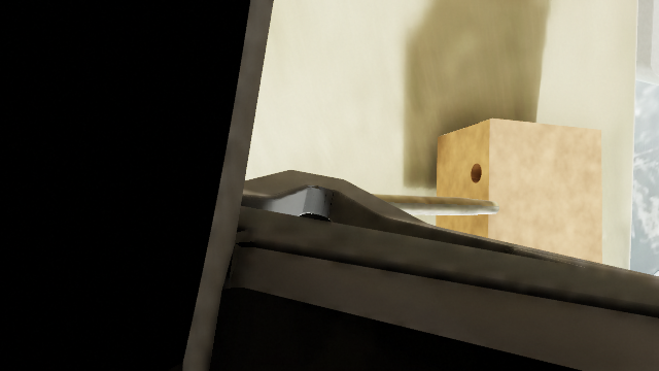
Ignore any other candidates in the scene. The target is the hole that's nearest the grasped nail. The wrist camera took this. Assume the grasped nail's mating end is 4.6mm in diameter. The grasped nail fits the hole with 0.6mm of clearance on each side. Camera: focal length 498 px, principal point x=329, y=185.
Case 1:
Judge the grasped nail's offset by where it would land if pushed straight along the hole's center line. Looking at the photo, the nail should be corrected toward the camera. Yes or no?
No
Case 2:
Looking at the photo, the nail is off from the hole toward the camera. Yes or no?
Yes
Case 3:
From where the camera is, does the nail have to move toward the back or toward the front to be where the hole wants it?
back
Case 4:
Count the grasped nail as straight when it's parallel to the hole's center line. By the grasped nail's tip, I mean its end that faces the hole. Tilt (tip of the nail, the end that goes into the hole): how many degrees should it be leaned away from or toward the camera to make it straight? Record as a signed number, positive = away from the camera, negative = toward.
-10°
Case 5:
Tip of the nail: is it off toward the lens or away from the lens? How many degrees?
Away from the lens, 10°
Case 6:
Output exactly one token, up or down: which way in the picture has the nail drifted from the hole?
down
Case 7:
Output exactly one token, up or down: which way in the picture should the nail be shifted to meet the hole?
up
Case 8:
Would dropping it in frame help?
No
